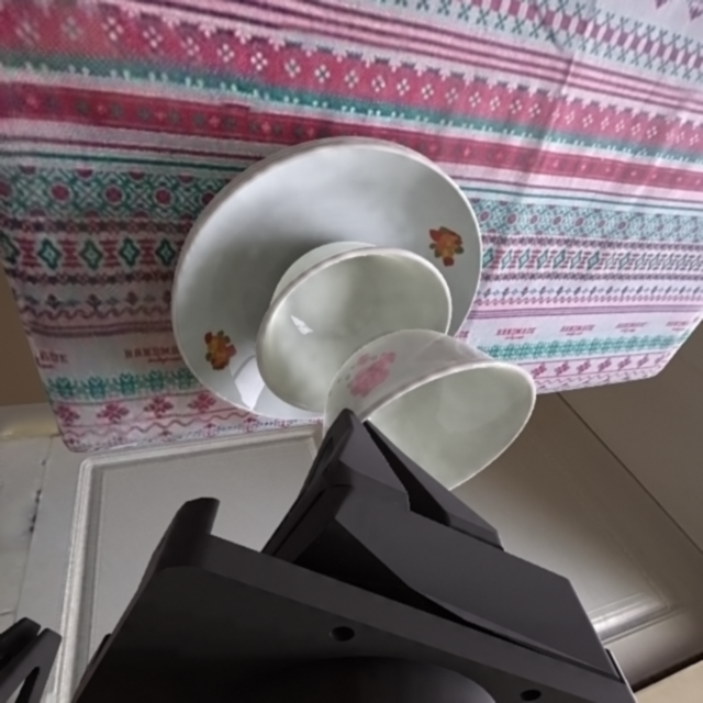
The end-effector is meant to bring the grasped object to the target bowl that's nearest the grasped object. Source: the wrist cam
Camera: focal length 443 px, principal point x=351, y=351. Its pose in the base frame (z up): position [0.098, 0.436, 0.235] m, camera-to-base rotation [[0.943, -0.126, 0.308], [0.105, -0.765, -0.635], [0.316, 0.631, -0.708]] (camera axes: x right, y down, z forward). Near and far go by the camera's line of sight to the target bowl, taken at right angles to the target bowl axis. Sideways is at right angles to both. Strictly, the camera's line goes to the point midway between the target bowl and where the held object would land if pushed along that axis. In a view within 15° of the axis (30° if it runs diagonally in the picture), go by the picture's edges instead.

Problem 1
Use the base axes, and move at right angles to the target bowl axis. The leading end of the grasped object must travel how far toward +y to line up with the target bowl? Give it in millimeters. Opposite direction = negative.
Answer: 11.1
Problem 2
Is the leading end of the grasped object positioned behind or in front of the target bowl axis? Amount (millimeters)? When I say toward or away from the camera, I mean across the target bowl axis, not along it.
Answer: behind, 15.1 mm
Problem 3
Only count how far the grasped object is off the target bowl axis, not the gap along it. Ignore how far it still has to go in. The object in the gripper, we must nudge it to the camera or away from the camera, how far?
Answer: To the camera, 15.1 mm.
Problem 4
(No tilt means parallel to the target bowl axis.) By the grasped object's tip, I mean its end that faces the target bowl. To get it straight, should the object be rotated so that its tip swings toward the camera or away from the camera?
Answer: Away from the camera
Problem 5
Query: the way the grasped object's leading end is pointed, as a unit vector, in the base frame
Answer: [-0.05, 0.05, -1.00]
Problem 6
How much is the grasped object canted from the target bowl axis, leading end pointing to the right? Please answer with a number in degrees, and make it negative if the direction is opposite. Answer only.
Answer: -1
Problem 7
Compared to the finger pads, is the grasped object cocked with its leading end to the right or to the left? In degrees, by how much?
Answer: left, 26°
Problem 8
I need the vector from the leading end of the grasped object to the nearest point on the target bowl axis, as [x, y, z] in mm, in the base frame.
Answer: [-11.0, 11.1, 0.0]
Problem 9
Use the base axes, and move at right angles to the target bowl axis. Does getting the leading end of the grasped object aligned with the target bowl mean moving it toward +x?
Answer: no
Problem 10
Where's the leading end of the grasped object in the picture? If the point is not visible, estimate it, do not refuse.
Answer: x=383, y=368
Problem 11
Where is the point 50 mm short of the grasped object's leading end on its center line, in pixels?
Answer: x=428, y=443
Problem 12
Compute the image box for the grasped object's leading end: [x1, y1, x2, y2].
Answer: [336, 329, 428, 402]
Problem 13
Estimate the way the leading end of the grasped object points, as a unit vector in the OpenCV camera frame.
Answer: [-0.36, -0.66, 0.66]
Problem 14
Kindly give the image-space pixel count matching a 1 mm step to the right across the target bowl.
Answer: 1.9
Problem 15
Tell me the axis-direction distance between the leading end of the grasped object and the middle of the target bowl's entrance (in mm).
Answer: 11.0 mm
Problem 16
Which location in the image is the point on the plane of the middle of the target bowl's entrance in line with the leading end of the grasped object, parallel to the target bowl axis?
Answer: x=376, y=355
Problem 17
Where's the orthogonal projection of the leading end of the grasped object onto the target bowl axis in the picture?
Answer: x=367, y=355
